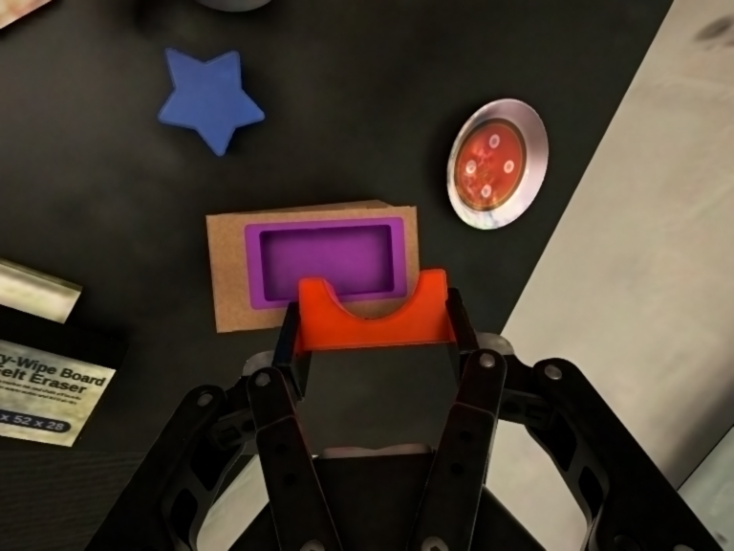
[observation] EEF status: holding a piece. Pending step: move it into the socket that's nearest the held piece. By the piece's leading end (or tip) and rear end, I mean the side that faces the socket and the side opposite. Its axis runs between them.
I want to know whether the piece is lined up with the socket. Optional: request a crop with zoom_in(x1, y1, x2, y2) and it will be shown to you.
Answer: zoom_in(210, 90, 550, 430)
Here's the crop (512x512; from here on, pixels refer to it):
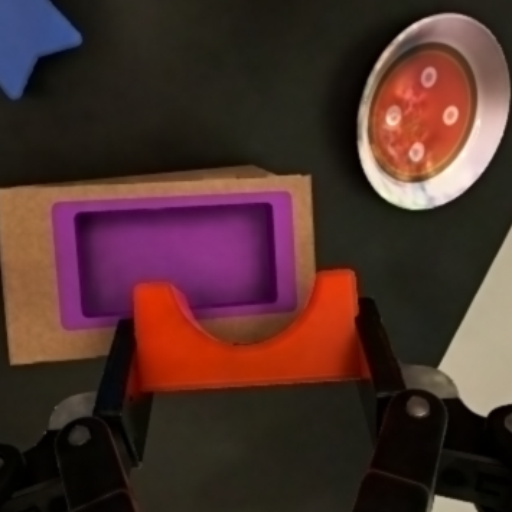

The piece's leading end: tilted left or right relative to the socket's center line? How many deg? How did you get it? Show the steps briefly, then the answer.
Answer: Leading end at [250, 335]
20 mm back along its center line: [247, 331]
If it were straight, that would be at [263, 347]
The difference has a component of 15.3 px left
At about 3.47 px/mm, that's 15.3 / 3.47 = 4.4 mm
Its rear end leans asin(4.4 / 20) = 13° that way, so its leading end points right
Final answer: Right, 13°

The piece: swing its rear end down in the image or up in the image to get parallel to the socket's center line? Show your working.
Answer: Leading end at [250, 335]
20 mm back along its center line: [247, 331]
If it were straight, that would be at [263, 347]
The difference has a component of 15.3 px up in the image
At about 3.48 px/mm, that's 15.3 / 3.48 = 4.4 mm
Its rear end leans asin(4.4 / 20) = 13° that way, so its leading end points down in the image
Final answer: Down

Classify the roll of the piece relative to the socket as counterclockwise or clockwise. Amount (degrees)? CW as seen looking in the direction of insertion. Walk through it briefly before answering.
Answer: Across its leading end, its midline runs from [156, 341] to [346, 329]
Matched to the socket, that would run from [156, 342] to [345, 328]
So it's rolled about 1° clockwise
Final answer: Clockwise, 1°

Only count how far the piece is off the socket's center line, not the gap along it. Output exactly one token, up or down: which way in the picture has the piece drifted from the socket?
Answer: down

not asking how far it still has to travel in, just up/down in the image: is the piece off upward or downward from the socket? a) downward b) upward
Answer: a
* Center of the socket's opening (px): [179, 259]
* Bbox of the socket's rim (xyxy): [73, 201, 278, 318]
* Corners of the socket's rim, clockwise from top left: [73, 212], [272, 201], [278, 302], [82, 318]

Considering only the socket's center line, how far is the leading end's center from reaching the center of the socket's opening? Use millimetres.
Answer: Hard to tell from nearly end-on: probably 10 to 30 mm. A look from the side would help.
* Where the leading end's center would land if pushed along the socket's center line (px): [242, 328]
